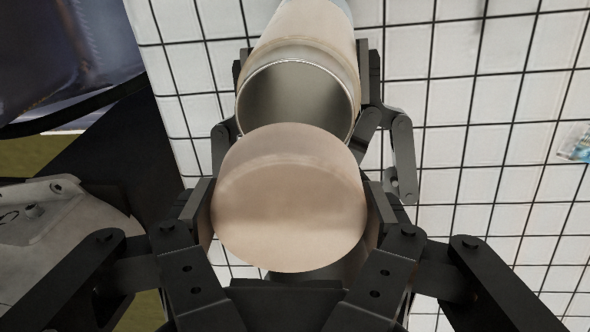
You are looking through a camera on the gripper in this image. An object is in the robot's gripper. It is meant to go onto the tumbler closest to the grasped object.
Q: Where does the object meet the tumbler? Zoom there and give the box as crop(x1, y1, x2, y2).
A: crop(170, 0, 490, 320)
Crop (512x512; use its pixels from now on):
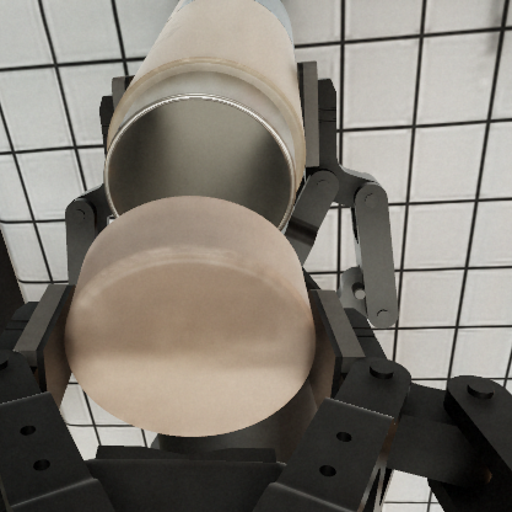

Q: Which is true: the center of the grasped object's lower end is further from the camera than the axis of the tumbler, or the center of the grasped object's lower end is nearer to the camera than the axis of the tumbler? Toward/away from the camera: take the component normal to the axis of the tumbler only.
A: Further

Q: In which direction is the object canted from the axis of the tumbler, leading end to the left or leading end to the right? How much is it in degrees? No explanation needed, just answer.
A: Left, 5°

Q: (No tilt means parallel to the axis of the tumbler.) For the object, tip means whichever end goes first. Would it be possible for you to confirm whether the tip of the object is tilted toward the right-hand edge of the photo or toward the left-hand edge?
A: It is tilted toward the left-hand edge.

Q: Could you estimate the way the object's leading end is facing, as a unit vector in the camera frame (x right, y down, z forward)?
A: [0.01, -0.57, 0.82]

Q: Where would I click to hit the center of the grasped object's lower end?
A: (191, 293)

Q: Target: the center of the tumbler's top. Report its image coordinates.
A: (198, 189)

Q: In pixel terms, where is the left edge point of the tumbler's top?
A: (102, 170)

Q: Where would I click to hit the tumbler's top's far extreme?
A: (183, 268)

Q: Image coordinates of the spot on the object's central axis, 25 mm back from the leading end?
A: (190, 354)

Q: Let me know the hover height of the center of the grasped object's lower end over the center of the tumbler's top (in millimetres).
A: 19 mm

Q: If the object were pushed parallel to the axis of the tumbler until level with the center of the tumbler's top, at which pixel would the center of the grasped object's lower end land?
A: (198, 257)

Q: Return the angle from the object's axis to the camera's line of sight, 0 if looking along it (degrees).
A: 37°
